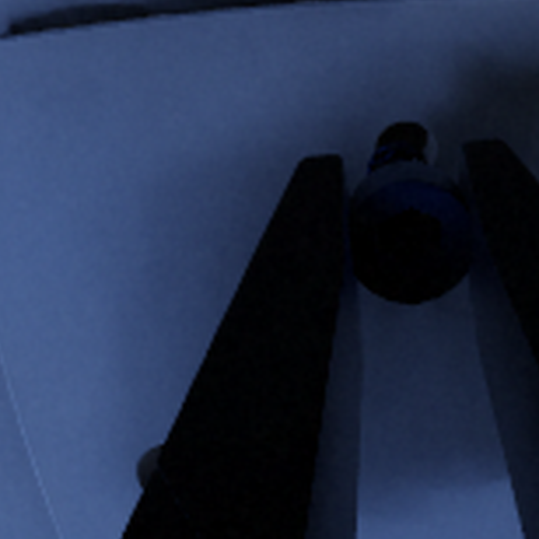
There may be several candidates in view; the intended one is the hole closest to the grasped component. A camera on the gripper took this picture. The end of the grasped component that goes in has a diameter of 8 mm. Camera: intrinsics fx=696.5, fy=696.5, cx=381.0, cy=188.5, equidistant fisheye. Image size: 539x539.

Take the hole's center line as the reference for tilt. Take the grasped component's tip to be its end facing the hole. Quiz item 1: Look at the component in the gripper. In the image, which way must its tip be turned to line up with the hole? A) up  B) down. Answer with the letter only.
B
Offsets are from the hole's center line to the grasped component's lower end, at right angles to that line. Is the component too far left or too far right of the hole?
left
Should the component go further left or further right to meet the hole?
right
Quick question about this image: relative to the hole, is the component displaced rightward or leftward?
It's displaced leftward.
